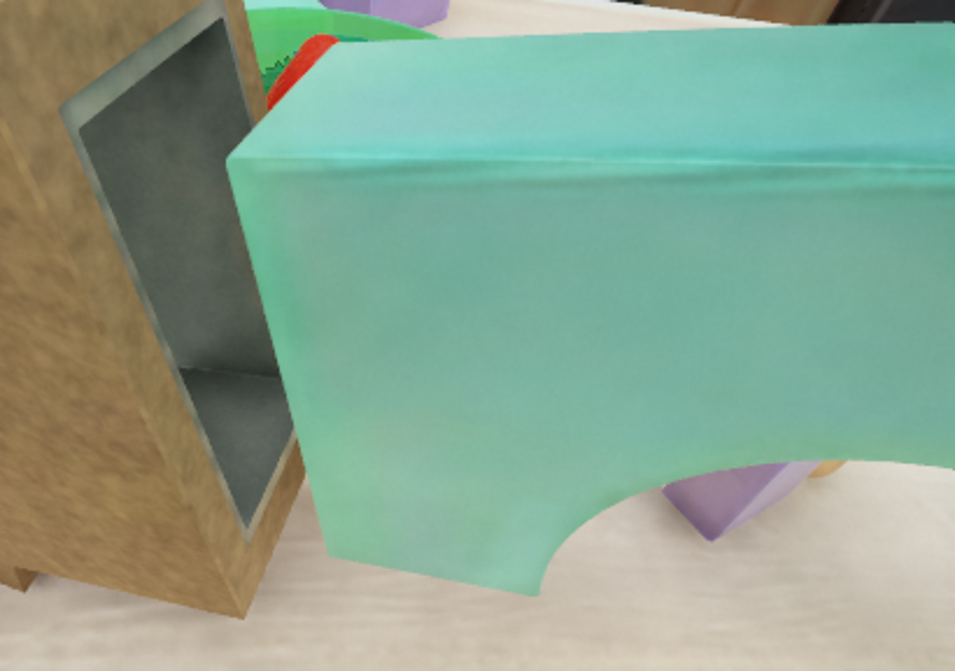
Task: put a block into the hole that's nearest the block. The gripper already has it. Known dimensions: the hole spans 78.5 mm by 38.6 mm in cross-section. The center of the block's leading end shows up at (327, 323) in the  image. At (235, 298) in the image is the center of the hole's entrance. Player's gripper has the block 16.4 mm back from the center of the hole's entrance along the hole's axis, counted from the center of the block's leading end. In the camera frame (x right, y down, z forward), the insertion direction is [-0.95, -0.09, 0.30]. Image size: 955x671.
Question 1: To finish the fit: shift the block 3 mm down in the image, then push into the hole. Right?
No. That move goes the wrong way. Shift the block 3 mm up in the image. Then slide it straight in.
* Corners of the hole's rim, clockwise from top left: (77, 129), (222, 13), (315, 383), (246, 531)
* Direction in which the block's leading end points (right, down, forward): [-0.95, -0.10, 0.29]
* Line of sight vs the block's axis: 70°
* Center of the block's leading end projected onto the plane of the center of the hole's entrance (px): (235, 315)
